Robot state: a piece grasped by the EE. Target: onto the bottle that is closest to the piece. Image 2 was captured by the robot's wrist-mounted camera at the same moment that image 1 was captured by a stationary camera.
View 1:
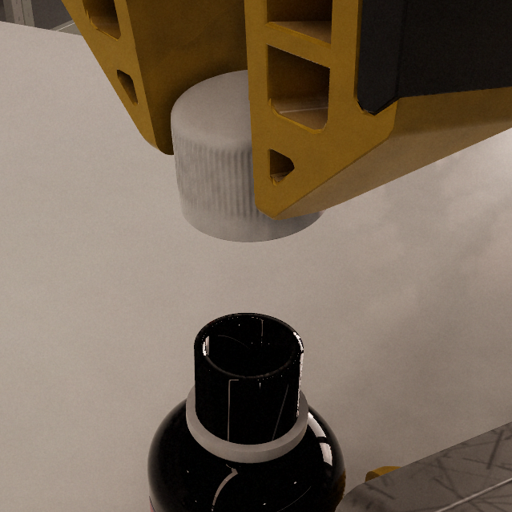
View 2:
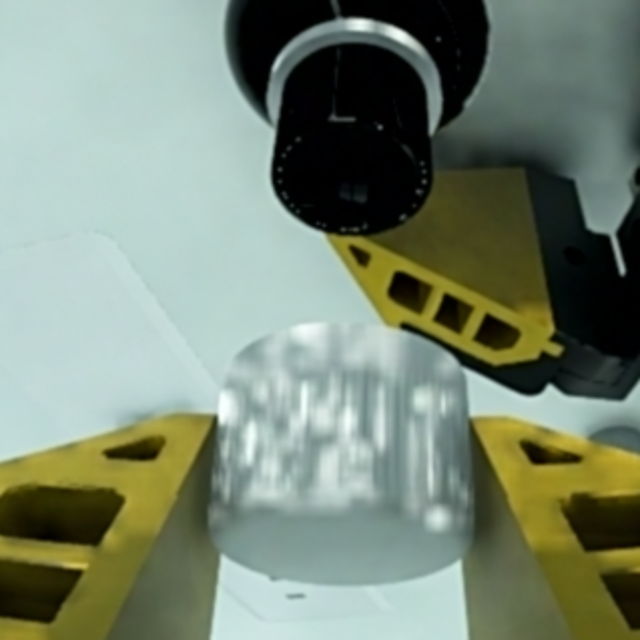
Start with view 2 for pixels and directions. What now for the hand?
Tilt the piece's back end 6° toward the viewer, pivoting on its leading end. Then guide it straight on.
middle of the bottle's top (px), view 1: (248, 346)
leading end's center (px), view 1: (253, 198)
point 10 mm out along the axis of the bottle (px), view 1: (249, 309)
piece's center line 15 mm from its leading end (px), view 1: (250, 125)
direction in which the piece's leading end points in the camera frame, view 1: [0.14, 0.76, 0.64]
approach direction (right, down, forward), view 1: [0.07, 0.80, 0.60]
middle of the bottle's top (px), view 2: (351, 178)
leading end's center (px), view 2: (345, 389)
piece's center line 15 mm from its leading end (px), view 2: (341, 512)
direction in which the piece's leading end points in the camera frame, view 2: [0.04, -0.71, 0.71]
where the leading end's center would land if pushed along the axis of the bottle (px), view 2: (353, 179)
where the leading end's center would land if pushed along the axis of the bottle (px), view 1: (249, 347)
